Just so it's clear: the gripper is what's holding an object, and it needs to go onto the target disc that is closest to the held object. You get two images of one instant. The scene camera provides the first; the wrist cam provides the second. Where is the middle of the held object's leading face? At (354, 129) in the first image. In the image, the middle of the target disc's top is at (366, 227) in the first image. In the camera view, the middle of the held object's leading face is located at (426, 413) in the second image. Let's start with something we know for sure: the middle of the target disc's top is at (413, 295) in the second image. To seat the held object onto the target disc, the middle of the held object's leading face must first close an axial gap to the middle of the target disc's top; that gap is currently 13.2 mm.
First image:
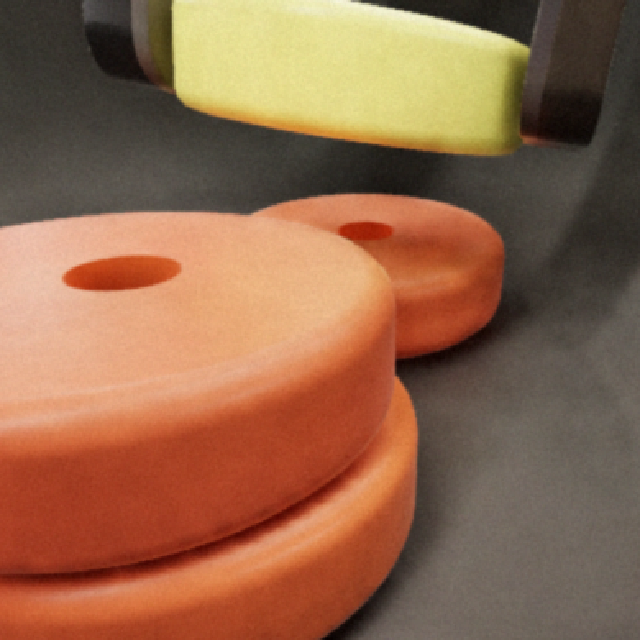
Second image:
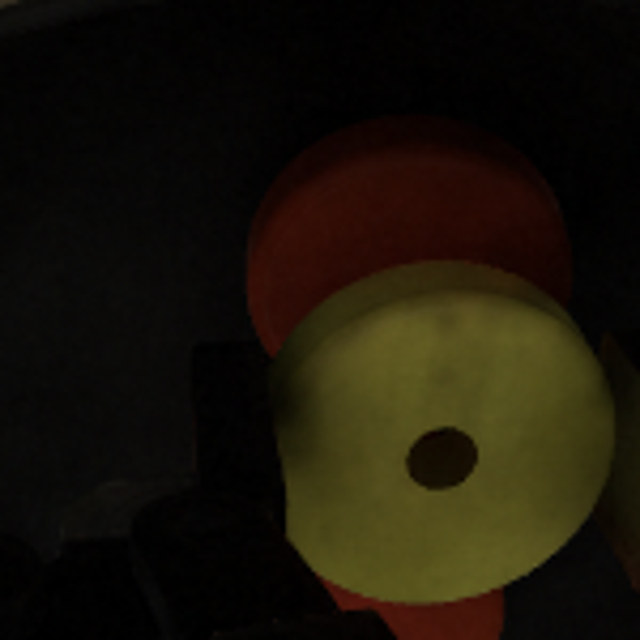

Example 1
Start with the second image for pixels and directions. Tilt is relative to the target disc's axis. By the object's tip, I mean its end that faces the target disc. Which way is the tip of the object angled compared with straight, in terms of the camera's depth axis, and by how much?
Away from the camera, 7°
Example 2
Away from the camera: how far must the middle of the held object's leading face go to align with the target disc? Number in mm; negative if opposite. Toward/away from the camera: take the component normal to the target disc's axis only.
-7
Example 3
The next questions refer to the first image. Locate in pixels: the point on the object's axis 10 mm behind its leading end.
(363, 27)
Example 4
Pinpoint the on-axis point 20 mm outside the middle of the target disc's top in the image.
(364, 55)
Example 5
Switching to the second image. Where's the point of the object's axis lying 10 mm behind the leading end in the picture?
(443, 460)
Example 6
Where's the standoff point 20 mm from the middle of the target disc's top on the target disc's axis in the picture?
(430, 402)
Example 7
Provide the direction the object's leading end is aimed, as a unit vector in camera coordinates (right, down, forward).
[-0.04, -0.35, 0.93]
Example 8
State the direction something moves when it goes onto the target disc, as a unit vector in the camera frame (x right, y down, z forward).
[0.03, -0.49, 0.87]
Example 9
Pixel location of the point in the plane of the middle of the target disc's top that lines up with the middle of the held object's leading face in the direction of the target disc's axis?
(415, 344)
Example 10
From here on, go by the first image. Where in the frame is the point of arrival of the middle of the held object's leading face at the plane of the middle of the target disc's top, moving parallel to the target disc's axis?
(357, 243)
